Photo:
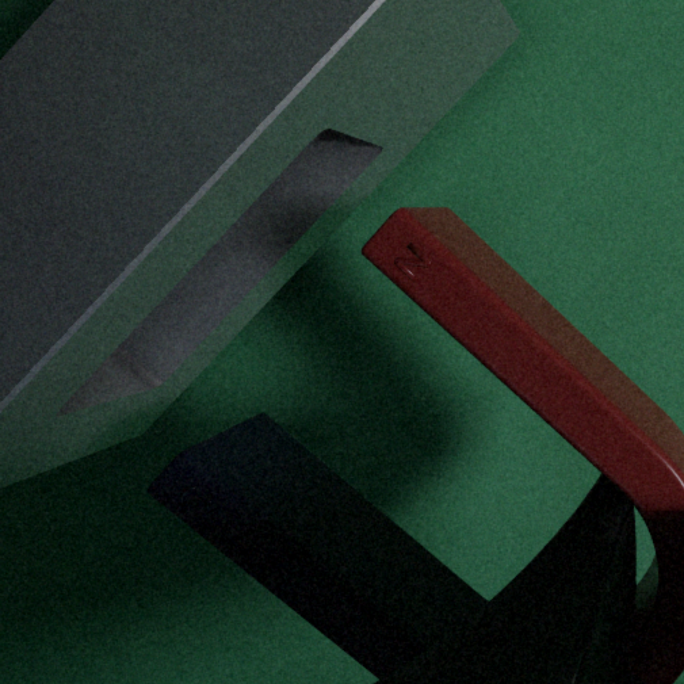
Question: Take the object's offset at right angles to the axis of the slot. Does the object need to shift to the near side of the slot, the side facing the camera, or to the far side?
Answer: far
